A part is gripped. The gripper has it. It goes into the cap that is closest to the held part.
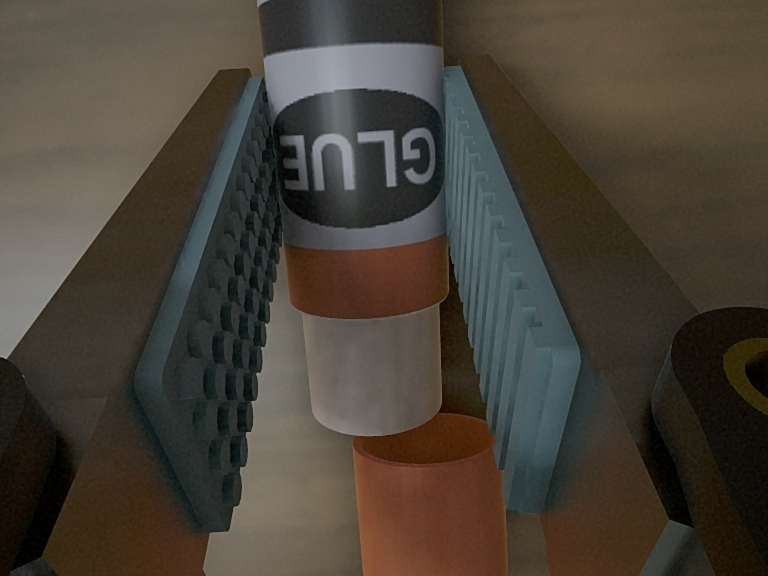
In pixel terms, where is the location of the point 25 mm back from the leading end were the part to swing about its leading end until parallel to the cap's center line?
(367, 259)
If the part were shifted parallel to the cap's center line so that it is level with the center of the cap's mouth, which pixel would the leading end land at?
(379, 436)
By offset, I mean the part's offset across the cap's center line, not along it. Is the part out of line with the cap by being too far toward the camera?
No
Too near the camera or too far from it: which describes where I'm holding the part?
Too far from it.
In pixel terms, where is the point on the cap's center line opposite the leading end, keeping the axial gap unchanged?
(424, 400)
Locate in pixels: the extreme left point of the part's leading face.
(312, 405)
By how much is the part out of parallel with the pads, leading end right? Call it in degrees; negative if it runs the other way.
0
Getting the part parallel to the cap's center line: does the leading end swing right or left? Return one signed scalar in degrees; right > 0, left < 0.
+1
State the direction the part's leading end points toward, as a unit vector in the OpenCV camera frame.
[0.06, 0.96, 0.29]
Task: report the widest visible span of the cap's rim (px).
134
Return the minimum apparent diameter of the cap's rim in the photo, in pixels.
47
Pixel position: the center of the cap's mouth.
(426, 436)
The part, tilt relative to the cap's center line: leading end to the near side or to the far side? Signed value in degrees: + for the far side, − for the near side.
+11
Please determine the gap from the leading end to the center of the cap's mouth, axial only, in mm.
6.4
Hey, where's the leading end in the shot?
(376, 401)
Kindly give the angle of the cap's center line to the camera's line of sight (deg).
70
